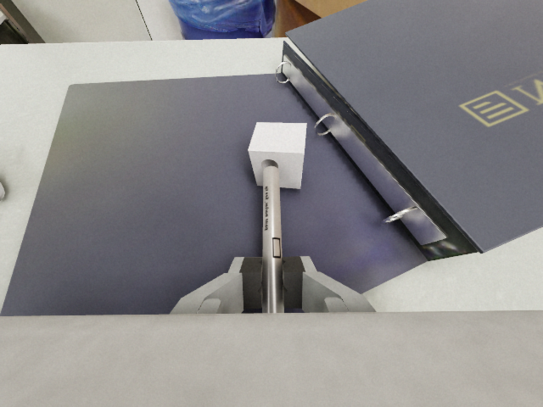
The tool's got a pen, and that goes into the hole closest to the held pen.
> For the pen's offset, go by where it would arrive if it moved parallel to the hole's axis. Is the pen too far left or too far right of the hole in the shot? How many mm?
Right, 1.7 mm

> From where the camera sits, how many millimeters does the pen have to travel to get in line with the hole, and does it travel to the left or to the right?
1.7 mm, to the left

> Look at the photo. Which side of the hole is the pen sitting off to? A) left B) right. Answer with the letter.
B

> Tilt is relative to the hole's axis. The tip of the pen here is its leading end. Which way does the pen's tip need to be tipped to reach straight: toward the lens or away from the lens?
Away from the lens, by 3°.

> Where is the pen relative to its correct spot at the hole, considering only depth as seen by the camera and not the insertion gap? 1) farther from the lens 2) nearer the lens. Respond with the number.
2

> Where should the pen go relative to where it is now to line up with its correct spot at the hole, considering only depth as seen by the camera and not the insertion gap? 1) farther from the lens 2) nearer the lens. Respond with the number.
1

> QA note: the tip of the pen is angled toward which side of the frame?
Left
